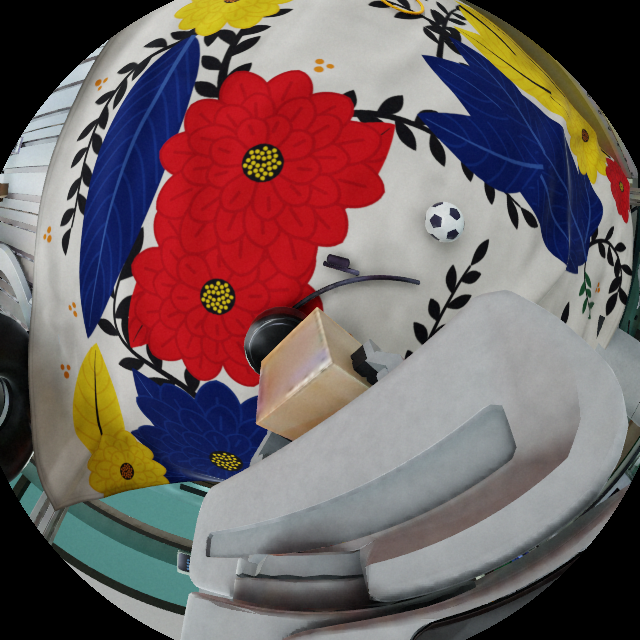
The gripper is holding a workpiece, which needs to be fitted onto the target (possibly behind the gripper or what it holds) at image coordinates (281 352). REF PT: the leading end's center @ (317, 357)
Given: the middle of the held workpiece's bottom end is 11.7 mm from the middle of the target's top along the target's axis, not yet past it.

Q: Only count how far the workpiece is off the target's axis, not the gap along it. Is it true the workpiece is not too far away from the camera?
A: Yes

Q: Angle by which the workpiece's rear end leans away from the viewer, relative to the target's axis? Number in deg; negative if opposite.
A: 8

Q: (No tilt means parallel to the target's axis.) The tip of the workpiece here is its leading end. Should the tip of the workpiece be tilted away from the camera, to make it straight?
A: Yes

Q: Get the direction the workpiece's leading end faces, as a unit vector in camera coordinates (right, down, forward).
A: [-0.13, -0.48, 0.87]

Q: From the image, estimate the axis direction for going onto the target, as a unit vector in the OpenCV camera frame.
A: [-0.09, -0.35, 0.93]

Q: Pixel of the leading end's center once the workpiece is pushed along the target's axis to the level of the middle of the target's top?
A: (316, 350)
